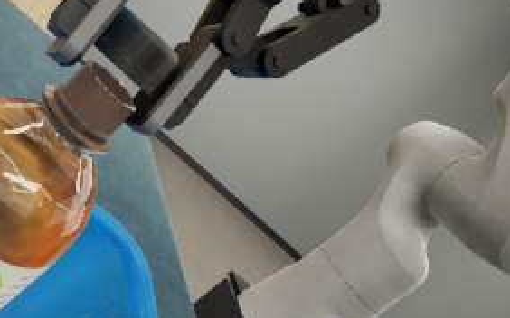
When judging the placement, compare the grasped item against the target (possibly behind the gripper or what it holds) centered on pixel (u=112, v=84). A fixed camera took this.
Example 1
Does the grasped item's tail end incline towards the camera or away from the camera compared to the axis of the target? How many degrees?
Away, 11°

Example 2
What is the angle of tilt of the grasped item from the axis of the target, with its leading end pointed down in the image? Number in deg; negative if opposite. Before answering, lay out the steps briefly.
Leading end at (117, 66)
10 mm back along its center line: (137, 45)
If it were straight, that would be at (138, 46)
The difference has a component of 1.8 px up in the image
At about 2.95 px/mm, that's 1.8 / 2.95 = 0.6 mm
Its tail end leans asin(0.6 / 10) = 3° that way, so its leading end points down in the image
=> +3

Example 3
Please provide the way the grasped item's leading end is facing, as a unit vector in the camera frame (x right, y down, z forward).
[-0.68, 0.74, 0.02]

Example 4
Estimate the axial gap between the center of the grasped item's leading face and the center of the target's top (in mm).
5.8 mm

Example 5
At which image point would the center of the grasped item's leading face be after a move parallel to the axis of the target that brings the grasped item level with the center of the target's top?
(105, 78)

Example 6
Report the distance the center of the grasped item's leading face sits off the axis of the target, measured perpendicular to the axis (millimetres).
3.6 mm
